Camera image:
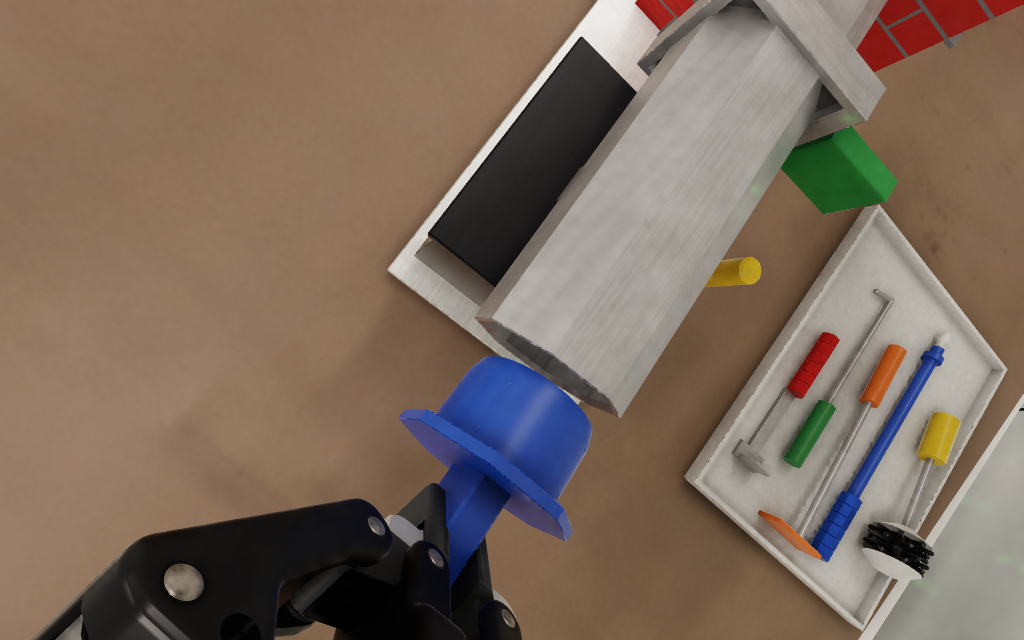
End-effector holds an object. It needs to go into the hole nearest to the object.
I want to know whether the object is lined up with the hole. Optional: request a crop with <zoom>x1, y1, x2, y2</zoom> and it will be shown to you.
<zoom>410, 300, 690, 580</zoom>
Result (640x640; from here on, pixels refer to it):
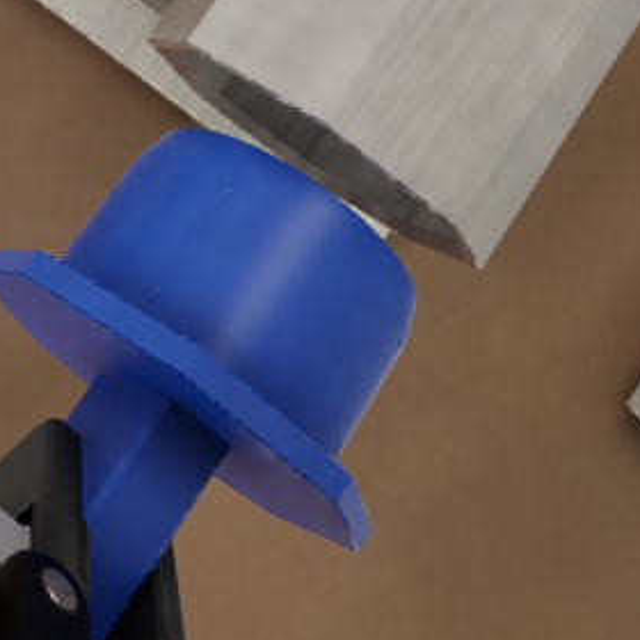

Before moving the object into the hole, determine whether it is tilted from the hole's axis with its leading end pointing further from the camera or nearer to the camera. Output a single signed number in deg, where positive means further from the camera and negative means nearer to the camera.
14

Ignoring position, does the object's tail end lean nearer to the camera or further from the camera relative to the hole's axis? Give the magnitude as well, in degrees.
Nearer, 14 deg

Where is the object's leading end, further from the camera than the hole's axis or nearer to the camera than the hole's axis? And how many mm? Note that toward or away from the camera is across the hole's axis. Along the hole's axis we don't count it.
Unclear from this view: probably between 4.0 mm nearer and 7.0 mm further. A closer look or another angle would help.

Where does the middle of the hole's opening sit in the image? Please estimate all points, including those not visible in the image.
(309, 152)

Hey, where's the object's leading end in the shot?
(286, 223)

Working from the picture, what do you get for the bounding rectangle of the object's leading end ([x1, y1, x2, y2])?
[163, 124, 419, 316]

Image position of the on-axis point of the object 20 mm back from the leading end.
(212, 332)

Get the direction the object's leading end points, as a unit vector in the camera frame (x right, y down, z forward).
[0.56, -0.73, 0.40]

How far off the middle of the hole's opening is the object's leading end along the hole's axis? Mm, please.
11.1 mm

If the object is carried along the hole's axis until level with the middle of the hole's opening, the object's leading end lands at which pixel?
(326, 164)

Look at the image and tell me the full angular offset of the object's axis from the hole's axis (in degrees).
14 deg
